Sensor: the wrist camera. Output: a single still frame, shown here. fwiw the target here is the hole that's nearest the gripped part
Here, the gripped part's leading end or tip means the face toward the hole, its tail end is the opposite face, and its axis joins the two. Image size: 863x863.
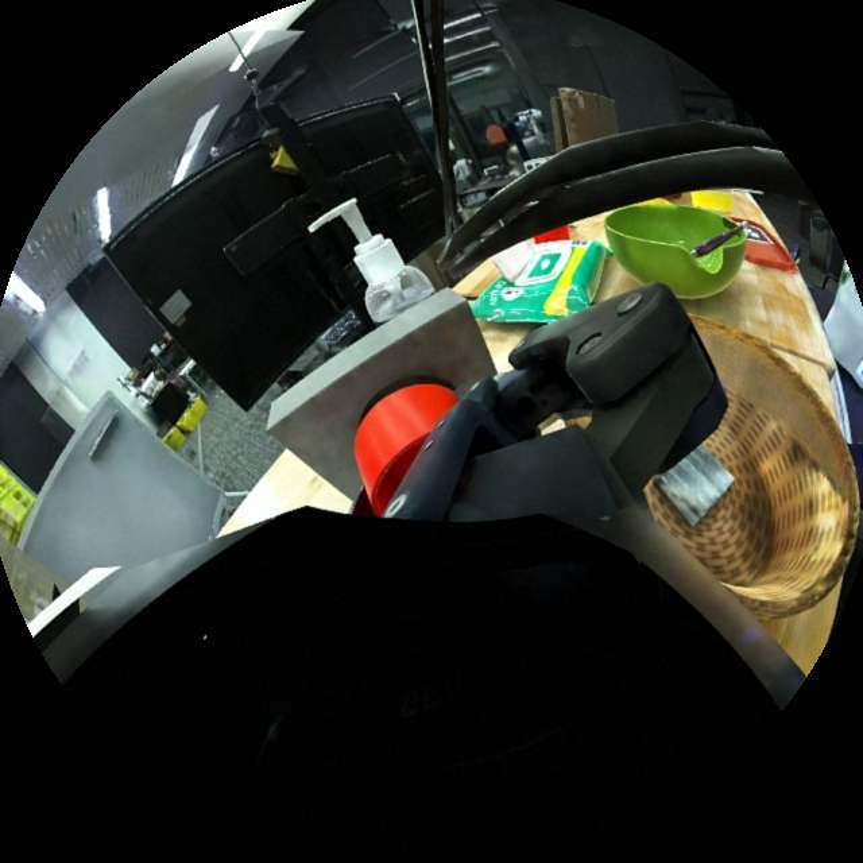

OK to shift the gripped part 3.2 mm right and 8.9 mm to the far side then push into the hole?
Not yet. Swing the gripped part's tail end 6° left and 3° to the near side, pivoting on its leading end. Then make that move, and guide it straight in.
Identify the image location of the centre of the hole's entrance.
(414, 424)
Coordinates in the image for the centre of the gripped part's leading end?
(412, 435)
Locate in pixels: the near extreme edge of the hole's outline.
(396, 380)
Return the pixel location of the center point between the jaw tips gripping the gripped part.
(425, 452)
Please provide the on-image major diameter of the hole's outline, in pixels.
111 px
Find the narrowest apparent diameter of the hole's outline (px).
85 px
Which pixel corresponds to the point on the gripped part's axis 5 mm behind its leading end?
(416, 441)
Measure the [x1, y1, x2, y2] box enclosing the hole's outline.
[359, 375, 466, 465]
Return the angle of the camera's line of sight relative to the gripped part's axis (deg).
45°
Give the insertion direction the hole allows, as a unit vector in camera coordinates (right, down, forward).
[-0.30, -0.61, 0.73]
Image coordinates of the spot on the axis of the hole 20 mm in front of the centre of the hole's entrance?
(425, 448)
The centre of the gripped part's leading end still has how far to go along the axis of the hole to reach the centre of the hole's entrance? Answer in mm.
17.2 mm
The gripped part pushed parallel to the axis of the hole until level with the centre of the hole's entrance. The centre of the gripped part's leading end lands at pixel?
(404, 415)
